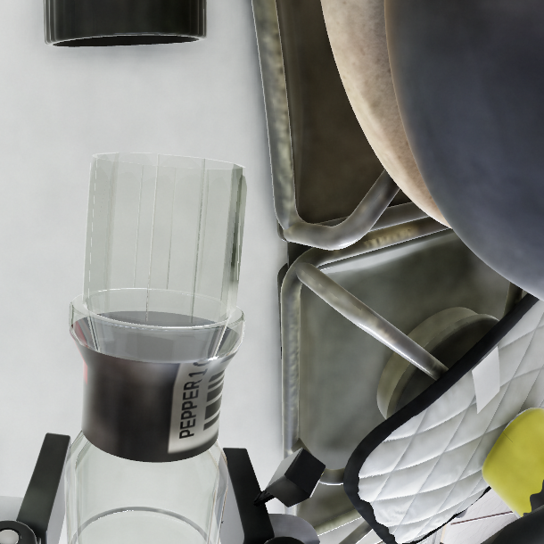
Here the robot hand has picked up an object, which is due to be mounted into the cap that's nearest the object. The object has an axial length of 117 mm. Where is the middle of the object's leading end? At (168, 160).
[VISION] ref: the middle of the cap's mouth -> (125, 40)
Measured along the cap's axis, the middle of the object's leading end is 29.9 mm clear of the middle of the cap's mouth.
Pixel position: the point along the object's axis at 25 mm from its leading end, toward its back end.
(160, 265)

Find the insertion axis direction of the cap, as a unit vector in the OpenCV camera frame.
[-0.01, -0.92, -0.38]

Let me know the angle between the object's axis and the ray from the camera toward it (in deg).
86

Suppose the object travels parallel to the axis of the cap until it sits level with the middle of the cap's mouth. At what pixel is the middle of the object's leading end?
(166, 34)

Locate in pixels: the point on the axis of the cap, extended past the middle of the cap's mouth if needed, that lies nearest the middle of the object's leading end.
(129, 148)

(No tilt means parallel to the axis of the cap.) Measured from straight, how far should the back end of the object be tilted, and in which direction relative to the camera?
15°, away from the camera

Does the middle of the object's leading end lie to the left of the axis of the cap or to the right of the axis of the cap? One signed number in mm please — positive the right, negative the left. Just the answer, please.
10.0

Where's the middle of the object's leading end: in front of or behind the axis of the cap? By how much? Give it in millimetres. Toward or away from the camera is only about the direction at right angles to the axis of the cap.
Unclear from this view: somewhere between 26.0 mm in front and 11.0 mm in front. A closer look or another angle would help.
